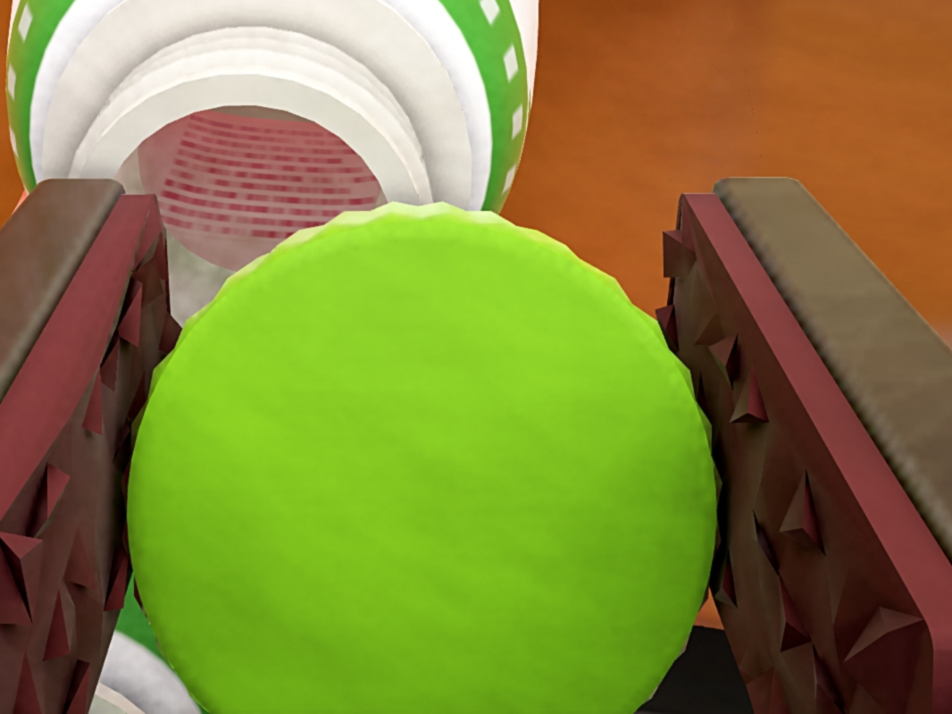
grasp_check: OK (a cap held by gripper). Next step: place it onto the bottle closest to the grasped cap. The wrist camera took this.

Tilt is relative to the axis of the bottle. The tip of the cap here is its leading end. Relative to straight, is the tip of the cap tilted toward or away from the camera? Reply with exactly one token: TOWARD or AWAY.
AWAY

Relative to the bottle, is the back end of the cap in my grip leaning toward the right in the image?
No

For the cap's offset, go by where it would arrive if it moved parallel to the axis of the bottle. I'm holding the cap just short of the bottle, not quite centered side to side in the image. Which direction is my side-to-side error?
Rightward.

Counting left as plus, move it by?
11.2 mm

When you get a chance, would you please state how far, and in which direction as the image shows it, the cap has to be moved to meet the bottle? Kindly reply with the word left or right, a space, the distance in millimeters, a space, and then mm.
left 11.2 mm

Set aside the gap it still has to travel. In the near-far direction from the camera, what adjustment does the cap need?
Move it nearer the camera.

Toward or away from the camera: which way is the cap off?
Away from the camera
